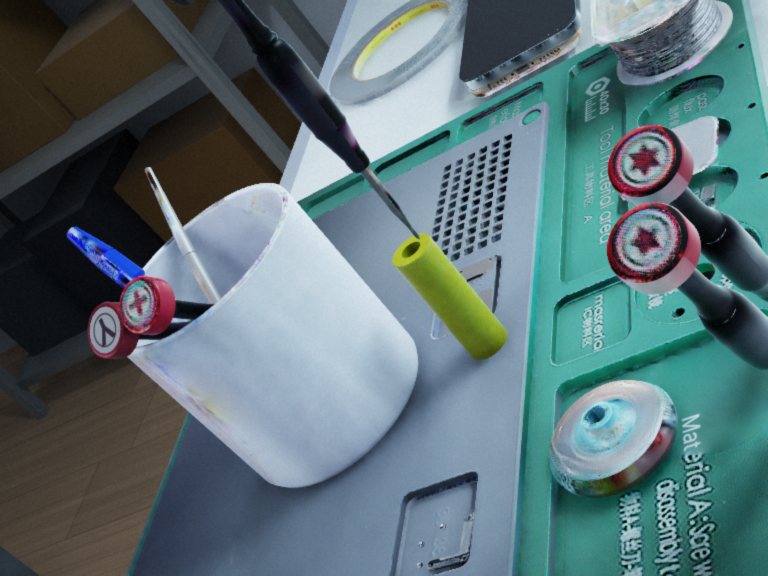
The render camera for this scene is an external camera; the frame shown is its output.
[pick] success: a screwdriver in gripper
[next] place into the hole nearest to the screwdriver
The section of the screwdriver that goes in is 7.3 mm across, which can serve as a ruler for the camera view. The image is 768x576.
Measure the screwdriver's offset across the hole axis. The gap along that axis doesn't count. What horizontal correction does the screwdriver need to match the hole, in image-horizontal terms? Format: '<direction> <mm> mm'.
left 4.7 mm
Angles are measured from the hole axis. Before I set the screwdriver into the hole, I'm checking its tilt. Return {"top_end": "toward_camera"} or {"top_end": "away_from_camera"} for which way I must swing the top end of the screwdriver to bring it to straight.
{"top_end": "toward_camera"}
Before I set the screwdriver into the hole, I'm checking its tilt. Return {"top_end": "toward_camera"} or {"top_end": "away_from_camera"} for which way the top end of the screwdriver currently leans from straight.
{"top_end": "away_from_camera"}
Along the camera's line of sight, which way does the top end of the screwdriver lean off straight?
Away from the camera
